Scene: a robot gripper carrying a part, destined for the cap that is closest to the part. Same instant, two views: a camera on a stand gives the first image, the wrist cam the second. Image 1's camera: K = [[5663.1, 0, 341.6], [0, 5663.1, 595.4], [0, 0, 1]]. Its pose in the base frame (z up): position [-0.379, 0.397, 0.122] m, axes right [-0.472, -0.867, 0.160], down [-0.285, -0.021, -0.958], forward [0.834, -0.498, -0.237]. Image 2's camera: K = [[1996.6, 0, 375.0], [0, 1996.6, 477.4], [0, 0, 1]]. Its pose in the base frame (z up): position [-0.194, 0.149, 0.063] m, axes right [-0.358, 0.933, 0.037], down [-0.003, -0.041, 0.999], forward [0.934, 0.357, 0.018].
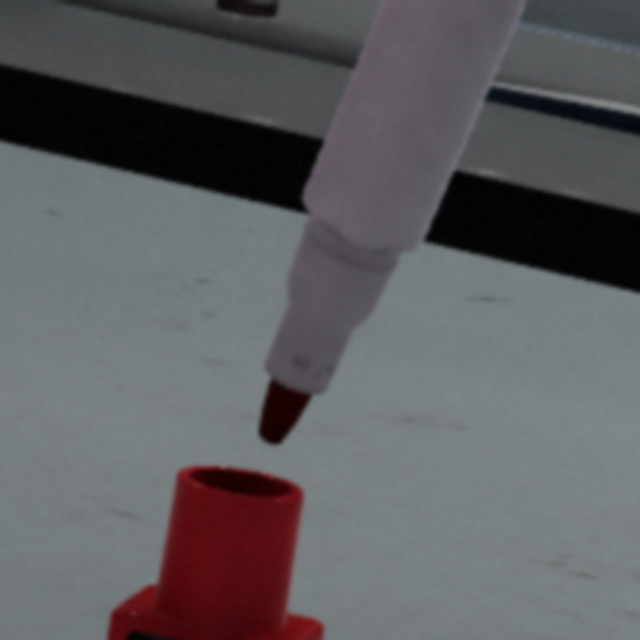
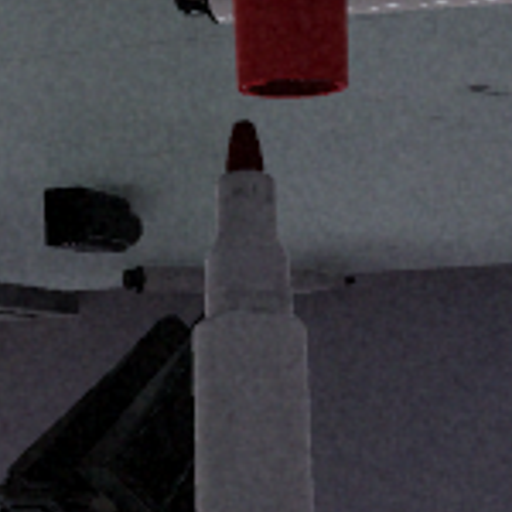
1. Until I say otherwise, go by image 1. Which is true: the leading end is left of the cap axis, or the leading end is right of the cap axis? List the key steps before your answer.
Leading end at x=269, y=440, cap at x=240, y=482
Gap along the axis ≈ 2.4 mm
Pushed straight in, it lands at x=263, y=473
Its miss has a component of 21.2 px right
Scale that way ≈ 14.02 px/mm
Offset = 21.2 / 14.02 = 1.5 mm
Answer: right
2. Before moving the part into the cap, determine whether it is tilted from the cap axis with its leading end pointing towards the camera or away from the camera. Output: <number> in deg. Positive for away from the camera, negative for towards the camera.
+11
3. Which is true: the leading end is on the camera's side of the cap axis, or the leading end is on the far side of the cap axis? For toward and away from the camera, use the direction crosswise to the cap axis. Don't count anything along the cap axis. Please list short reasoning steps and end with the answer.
Image 1: leading end at x=269, y=440, cap at x=240, y=482
Image 2: leading end at x=243, y=123, cap at x=293, y=88
Let g be the gap along the axis, d the offset away from image 1's camera, and s the offset to the right in image 1
s ≈ 1.5 mm
In image 1 it looks 3.3 mm out along the axis: 0.98 g + 0.22 d = 3.3
In image 2 it looks -4.2 mm across the axis (right is positive): -0.75 d - 0.66 s = -4.2
Solving: g = 2.4 mm, d = 4.3 mm
Answer: far side
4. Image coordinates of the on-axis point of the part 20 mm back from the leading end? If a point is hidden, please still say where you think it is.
x=371, y=198
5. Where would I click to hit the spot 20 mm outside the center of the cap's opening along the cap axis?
x=285, y=207
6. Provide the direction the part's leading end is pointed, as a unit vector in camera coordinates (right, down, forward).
[-0.36, 0.84, 0.41]
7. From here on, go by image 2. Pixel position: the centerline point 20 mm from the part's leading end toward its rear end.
x=250, y=350
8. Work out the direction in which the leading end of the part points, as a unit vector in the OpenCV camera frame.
[-0.05, -0.96, 0.27]
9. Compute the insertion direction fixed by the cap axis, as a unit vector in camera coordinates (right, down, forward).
[-0.04, -1.00, -0.02]
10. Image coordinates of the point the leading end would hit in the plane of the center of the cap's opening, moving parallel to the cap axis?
x=242, y=93
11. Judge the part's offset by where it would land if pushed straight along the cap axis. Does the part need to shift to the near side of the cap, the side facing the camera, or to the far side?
near
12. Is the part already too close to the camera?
No
